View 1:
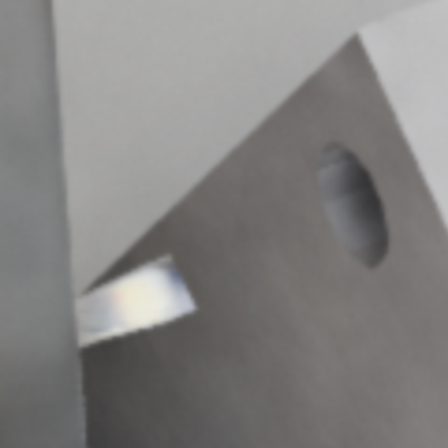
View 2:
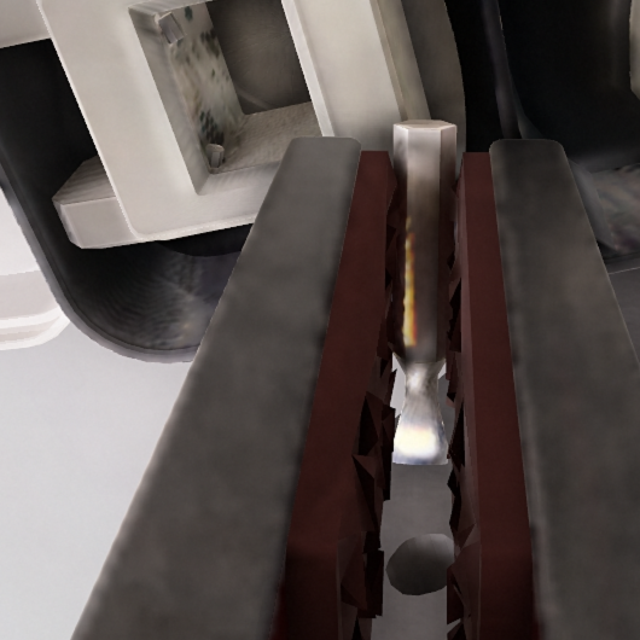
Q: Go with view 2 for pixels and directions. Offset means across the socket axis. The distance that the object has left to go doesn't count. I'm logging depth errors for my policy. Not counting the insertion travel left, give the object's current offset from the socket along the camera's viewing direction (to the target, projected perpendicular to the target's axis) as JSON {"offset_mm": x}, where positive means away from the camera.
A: {"offset_mm": 2}
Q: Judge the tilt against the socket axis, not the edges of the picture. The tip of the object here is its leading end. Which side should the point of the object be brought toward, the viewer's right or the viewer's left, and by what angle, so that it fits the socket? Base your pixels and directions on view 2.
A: The viewer's right, 17°
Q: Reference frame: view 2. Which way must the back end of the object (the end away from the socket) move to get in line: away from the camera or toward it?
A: Toward it
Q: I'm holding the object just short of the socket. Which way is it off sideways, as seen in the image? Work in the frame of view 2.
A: Right.
